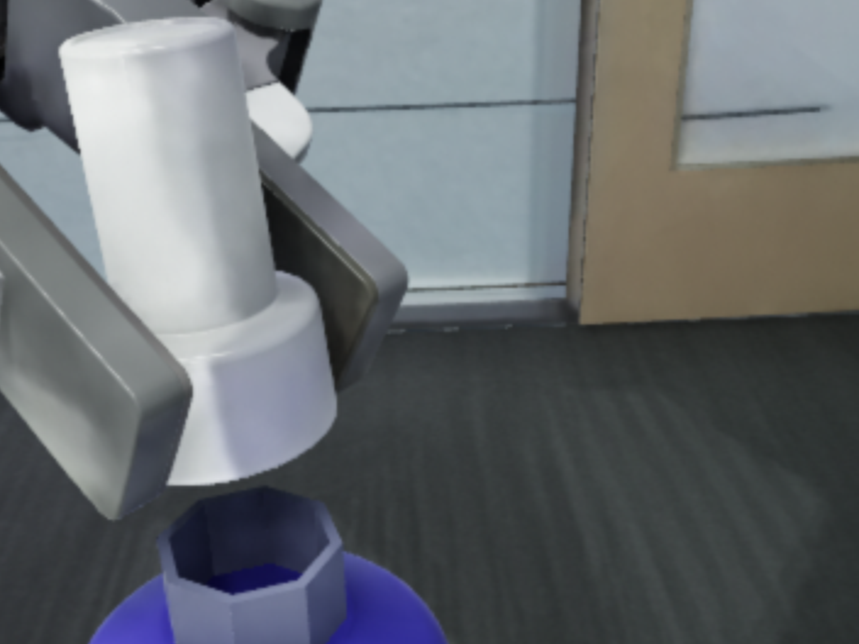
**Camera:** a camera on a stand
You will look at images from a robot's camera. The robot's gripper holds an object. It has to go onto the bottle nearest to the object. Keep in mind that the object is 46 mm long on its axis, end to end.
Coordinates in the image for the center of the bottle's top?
(248, 540)
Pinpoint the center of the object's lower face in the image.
(220, 423)
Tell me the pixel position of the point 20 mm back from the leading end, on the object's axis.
(191, 269)
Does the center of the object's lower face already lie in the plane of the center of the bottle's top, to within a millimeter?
No
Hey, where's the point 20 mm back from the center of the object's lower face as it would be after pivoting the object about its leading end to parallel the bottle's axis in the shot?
(202, 272)
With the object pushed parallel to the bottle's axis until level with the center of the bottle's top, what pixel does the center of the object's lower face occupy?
(231, 517)
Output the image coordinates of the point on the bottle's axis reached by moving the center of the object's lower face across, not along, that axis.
(238, 444)
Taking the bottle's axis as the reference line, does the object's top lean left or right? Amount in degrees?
3 degrees left
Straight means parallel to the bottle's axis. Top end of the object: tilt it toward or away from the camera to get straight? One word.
toward
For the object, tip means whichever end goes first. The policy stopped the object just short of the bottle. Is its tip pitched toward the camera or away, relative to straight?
Its tip is pitched toward the camera.
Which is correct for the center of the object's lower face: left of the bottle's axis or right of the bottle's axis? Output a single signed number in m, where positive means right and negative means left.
-0.002
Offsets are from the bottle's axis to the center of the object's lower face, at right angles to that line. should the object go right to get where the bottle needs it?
yes
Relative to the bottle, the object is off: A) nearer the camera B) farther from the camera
B
